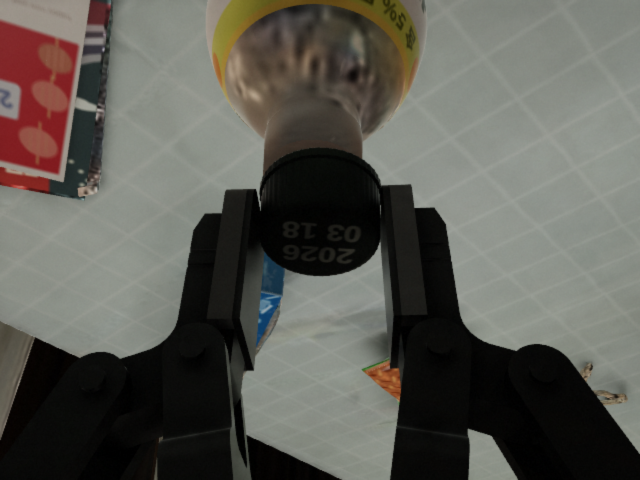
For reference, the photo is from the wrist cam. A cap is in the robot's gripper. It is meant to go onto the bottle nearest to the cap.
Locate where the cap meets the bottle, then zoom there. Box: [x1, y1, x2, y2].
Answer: [200, 70, 410, 280]
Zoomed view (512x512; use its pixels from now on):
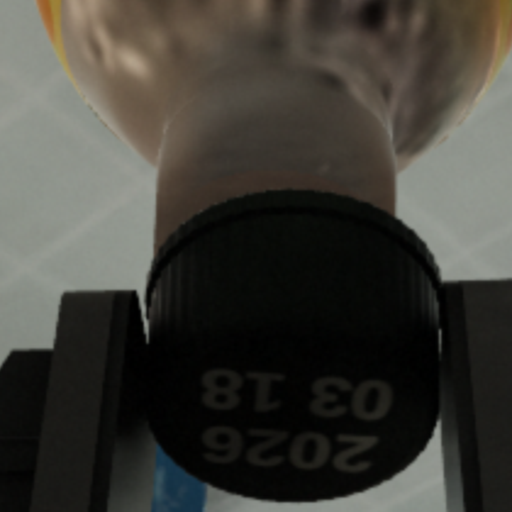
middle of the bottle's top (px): (274, 260)
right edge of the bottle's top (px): (397, 261)
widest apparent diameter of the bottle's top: 243 px
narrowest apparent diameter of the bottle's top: 171 px
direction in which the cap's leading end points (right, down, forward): [0.01, -0.78, 0.63]
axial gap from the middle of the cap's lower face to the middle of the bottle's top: 2.4 mm
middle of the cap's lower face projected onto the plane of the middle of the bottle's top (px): (294, 278)

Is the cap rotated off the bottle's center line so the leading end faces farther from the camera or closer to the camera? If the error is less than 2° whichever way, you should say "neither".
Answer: neither

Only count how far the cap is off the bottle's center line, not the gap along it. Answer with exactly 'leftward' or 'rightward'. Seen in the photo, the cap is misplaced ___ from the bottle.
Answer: rightward

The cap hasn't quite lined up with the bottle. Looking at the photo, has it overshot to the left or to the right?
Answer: It has overshot to the right.

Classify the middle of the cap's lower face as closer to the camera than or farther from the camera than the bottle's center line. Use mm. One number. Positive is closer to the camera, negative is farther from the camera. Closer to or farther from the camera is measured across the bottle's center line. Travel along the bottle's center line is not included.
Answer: -2.7

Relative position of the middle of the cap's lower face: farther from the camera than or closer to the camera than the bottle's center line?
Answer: farther
